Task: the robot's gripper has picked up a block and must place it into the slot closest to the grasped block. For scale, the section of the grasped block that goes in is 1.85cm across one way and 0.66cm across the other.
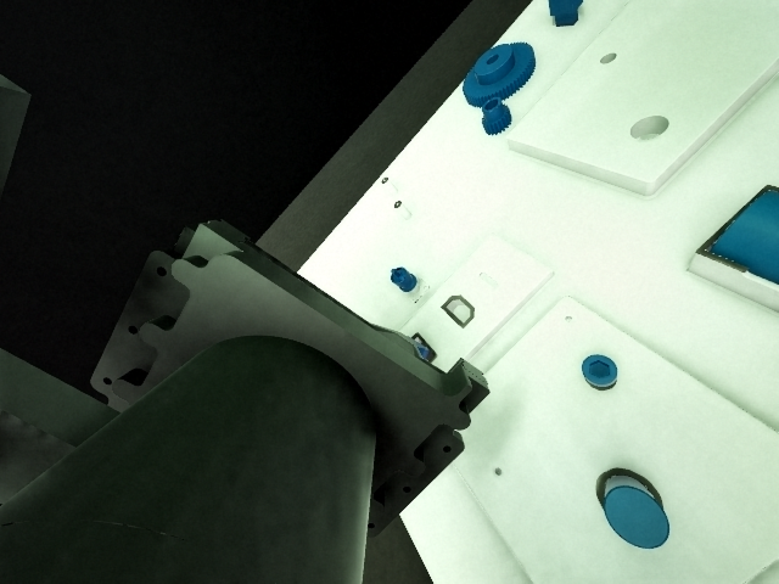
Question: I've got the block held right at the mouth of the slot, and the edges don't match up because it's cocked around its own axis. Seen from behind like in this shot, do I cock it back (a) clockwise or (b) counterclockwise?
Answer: a
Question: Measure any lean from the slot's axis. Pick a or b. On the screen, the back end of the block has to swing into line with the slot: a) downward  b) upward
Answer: b
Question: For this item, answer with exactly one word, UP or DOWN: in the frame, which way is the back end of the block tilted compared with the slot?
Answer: DOWN
